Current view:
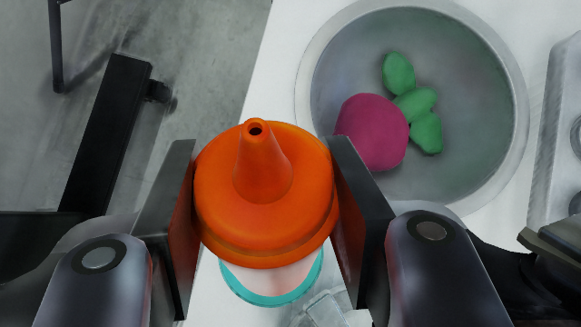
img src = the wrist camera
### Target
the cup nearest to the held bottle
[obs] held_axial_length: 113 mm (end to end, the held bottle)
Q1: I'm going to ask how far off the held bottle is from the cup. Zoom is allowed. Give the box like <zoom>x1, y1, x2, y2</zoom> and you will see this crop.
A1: <zoom>120, 27, 420, 327</zoom>
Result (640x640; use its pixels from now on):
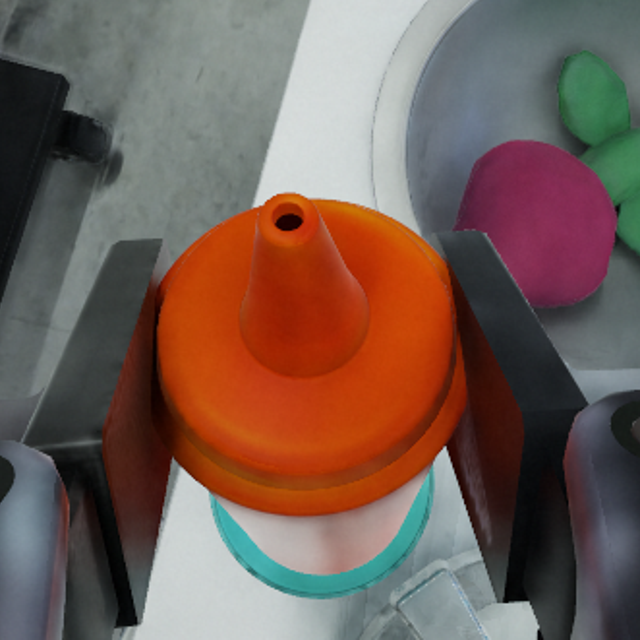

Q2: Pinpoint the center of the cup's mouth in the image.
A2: x=322, y=481

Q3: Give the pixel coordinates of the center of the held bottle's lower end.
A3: x=323, y=483

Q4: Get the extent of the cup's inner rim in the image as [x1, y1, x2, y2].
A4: [214, 373, 429, 593]

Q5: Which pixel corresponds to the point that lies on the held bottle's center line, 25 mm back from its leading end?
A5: x=321, y=458

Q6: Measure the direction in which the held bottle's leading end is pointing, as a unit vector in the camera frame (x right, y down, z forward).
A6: [-0.03, 0.40, 0.92]

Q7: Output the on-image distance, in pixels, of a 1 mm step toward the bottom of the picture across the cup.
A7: 4.8

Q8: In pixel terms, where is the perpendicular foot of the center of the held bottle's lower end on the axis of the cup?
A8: x=323, y=484

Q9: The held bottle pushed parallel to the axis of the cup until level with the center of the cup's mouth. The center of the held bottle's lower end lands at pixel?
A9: x=323, y=480

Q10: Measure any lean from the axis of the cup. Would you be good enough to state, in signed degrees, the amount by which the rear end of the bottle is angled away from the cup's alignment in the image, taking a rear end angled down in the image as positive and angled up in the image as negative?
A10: -15°

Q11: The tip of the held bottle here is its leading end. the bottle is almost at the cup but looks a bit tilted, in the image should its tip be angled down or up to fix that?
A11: its tip should be angled up.

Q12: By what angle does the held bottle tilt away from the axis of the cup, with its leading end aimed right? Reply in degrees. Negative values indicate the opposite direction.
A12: 2
